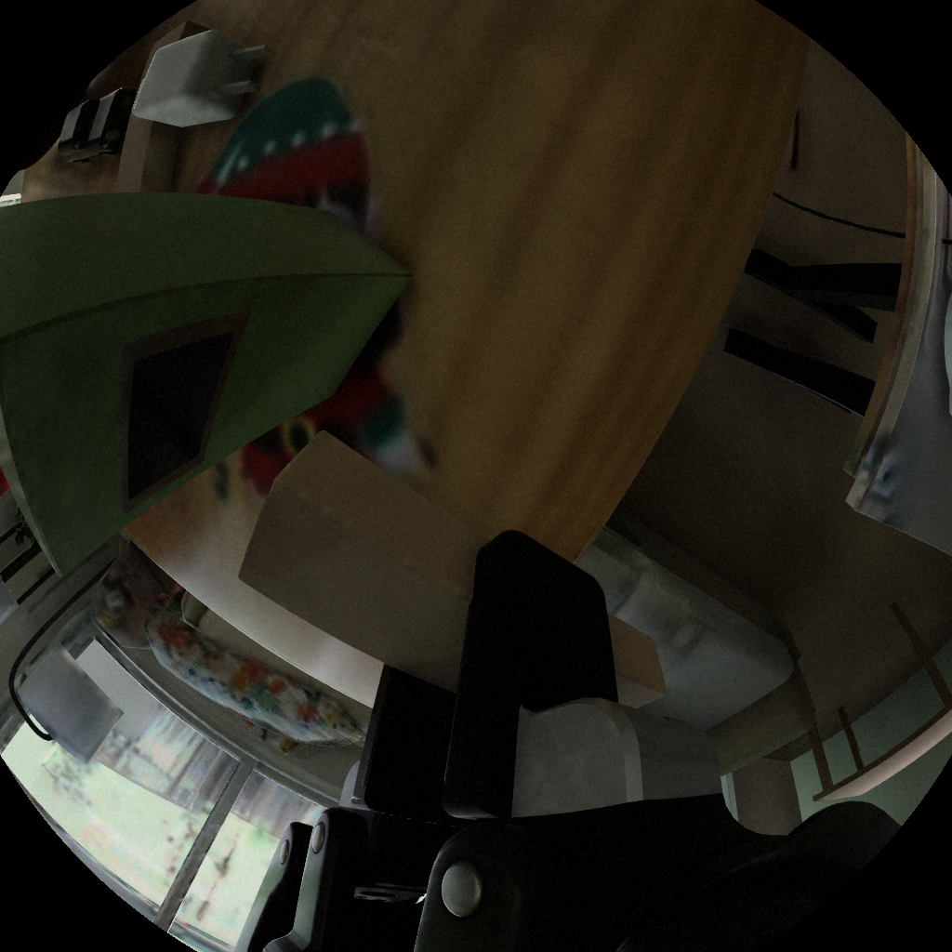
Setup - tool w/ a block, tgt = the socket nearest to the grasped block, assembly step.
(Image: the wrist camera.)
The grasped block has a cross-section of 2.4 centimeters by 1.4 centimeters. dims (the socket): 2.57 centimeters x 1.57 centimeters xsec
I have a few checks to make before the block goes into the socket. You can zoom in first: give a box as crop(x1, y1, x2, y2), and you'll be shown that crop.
crop(0, 230, 550, 780)
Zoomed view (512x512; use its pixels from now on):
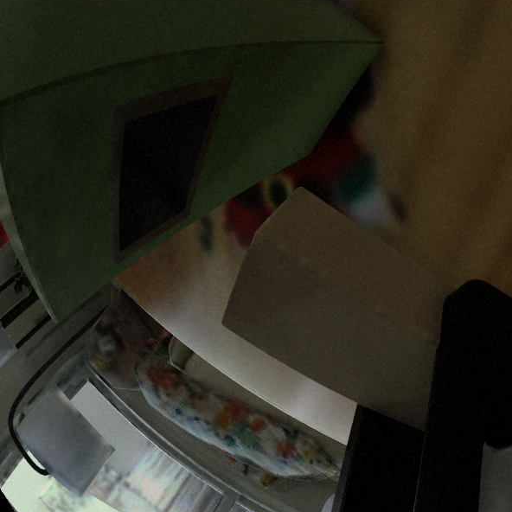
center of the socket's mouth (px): (160, 177)
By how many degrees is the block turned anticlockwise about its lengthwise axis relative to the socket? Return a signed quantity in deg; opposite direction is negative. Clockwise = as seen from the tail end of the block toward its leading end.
-4
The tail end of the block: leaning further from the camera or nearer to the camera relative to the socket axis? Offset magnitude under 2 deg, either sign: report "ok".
further
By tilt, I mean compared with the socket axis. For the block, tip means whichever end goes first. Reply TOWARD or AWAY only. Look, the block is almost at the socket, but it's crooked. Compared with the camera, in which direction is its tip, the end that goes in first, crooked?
TOWARD
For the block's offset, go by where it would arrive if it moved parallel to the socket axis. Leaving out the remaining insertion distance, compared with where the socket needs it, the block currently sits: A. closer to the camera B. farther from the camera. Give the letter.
B
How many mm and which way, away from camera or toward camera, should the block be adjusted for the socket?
7.5 mm toward the camera.
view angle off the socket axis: 59 deg
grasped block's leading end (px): (254, 257)
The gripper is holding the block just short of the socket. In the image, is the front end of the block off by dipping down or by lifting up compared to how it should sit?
down
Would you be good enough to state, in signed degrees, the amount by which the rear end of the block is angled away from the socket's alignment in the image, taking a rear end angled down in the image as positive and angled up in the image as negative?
-9°
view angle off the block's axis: 82 deg
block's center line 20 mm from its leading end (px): (359, 324)
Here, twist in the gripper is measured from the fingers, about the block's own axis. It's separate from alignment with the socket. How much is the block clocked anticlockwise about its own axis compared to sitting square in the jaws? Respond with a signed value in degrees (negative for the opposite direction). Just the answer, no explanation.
-3
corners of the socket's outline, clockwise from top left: (125, 123), (219, 94), (184, 210), (119, 252)
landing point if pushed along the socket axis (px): (184, 184)
